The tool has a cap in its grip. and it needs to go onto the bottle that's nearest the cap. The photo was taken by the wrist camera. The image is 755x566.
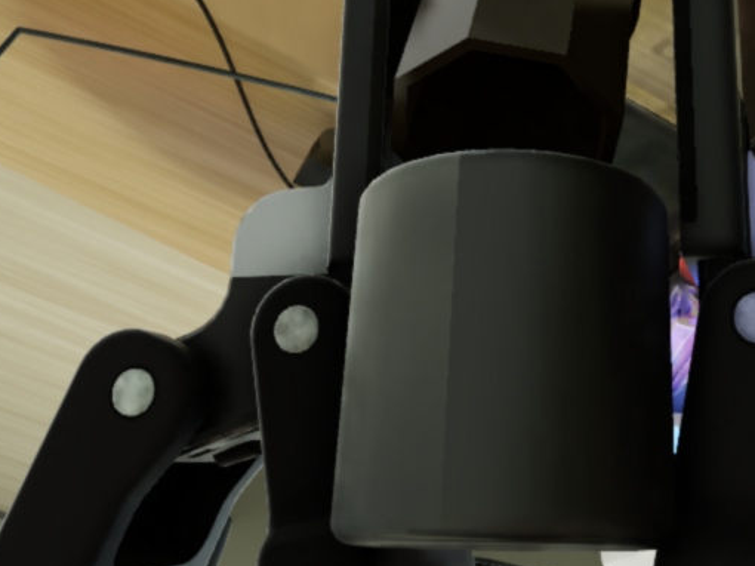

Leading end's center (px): [514, 201]
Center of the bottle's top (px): [503, 134]
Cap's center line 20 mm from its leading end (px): [508, 400]
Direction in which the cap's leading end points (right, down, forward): [0.01, -0.93, 0.37]
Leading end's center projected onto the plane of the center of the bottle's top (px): [523, 151]
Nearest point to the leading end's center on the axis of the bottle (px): [492, 184]
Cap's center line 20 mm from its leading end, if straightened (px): [485, 362]

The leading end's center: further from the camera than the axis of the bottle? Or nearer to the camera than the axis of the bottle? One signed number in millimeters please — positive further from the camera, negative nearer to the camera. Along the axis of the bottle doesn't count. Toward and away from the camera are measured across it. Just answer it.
1.9

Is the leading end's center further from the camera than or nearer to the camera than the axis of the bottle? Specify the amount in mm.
1.9 mm further

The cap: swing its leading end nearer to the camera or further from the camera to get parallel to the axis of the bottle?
Further

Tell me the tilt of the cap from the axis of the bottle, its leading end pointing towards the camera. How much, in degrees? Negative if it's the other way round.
24

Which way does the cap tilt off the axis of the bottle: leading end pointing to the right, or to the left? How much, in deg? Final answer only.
8 degrees left
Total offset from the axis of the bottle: 3.1 mm
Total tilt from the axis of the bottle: 25 degrees
